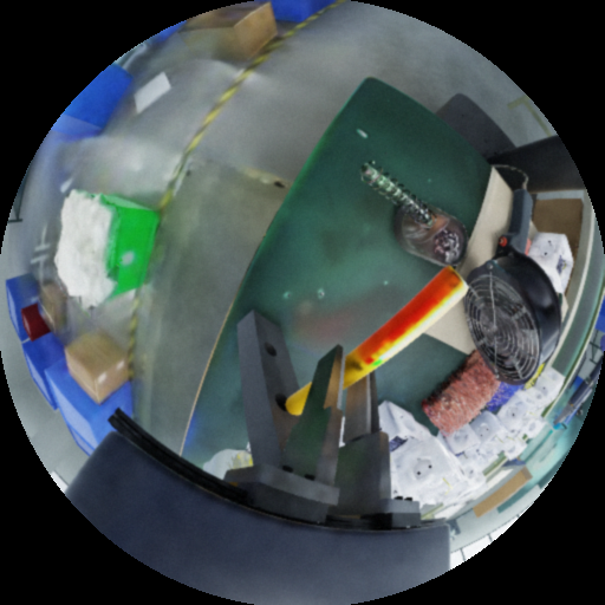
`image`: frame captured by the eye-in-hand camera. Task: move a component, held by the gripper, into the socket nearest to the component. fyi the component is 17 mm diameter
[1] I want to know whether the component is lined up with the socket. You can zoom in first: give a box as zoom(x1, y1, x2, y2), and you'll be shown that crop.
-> zoom(240, 340, 360, 460)
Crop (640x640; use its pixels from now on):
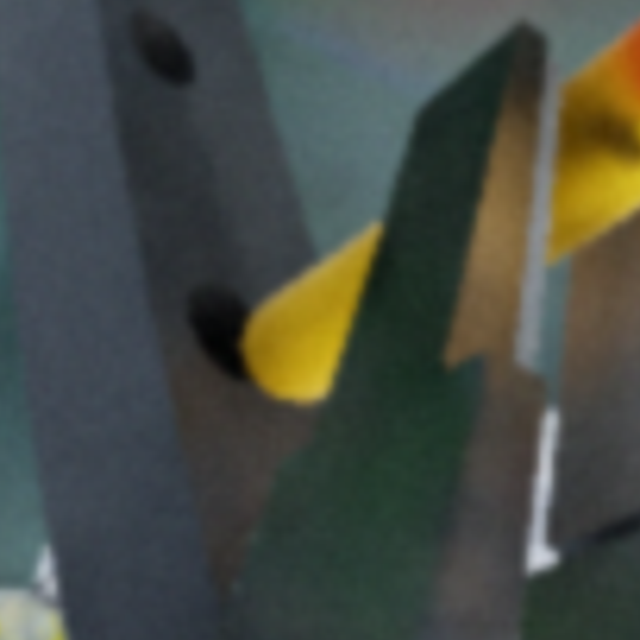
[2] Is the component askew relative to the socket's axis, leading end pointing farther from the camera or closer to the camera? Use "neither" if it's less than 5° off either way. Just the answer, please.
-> farther
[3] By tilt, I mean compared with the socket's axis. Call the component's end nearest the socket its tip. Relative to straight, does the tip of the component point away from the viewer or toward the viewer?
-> away
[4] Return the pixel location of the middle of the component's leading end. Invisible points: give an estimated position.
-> (284, 354)
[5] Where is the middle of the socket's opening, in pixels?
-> (228, 331)
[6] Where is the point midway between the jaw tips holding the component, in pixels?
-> (568, 140)
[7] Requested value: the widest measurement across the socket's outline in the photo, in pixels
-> 114 px
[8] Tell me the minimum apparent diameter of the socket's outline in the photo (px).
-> 61 px
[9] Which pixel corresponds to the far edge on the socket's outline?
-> (254, 316)
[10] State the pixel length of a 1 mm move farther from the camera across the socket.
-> 3.4
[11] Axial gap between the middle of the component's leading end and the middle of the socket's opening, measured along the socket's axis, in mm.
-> 6.2 mm
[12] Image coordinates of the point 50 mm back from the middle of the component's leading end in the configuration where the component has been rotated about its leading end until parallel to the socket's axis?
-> (548, 183)
